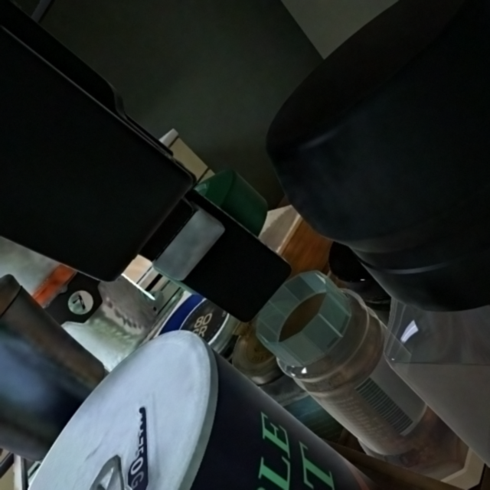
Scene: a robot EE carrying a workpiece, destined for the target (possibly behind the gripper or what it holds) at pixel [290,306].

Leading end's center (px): x=226, y=244
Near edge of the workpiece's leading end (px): x=242, y=260
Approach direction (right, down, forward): [0.66, 0.65, 0.37]
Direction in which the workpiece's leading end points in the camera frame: [0.72, 0.58, 0.37]
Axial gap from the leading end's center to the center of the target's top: 35.0 mm
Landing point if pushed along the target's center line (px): x=290, y=307
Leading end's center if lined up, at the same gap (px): x=226, y=243
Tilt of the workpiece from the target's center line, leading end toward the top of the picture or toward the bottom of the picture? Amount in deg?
5° up
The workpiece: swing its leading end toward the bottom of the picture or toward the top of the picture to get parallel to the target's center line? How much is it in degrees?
5° down
